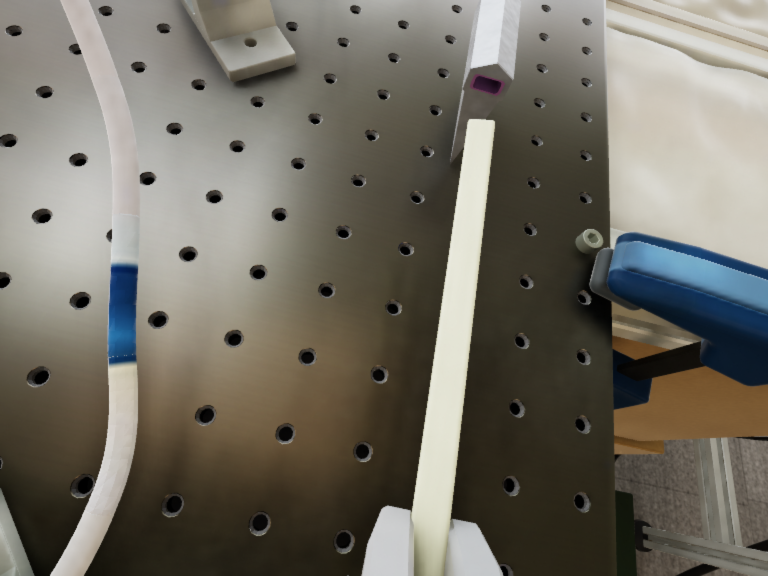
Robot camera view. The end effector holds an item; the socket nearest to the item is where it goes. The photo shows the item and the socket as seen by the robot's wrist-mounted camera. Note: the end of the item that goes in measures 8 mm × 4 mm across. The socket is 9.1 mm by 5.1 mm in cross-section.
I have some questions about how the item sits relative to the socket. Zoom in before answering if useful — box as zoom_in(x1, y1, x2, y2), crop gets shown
zoom_in(340, 0, 580, 240)
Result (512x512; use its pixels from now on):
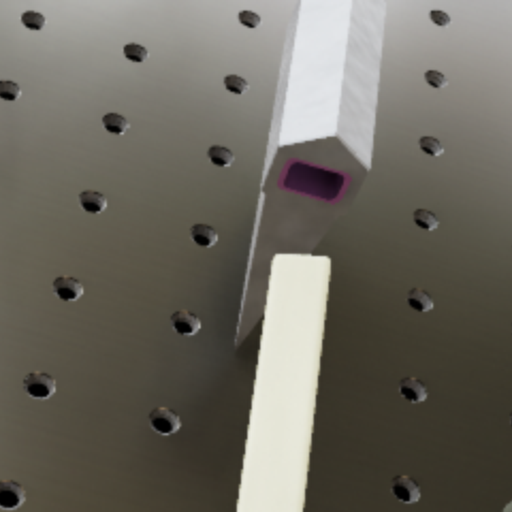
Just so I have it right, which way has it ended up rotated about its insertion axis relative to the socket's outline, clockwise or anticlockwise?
Anticlockwise
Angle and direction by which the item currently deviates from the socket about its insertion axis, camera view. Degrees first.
15° counterclockwise
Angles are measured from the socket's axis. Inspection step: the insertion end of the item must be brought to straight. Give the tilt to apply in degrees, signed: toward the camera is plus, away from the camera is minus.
-3°
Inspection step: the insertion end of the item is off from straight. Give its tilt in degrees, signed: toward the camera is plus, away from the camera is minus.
3°
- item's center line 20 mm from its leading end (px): (286, 378)
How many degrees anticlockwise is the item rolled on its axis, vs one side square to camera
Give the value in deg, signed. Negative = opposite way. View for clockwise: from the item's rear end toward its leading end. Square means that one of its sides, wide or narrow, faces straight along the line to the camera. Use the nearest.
0
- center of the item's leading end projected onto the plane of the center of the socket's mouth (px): (318, 133)
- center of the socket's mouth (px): (313, 181)
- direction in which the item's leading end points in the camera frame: [0.18, -0.92, 0.36]
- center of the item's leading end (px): (301, 262)
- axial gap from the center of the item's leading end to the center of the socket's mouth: 27.0 mm
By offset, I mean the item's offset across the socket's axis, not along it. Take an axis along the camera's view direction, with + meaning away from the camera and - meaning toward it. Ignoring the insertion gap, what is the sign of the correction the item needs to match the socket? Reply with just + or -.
+
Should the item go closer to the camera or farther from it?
Farther
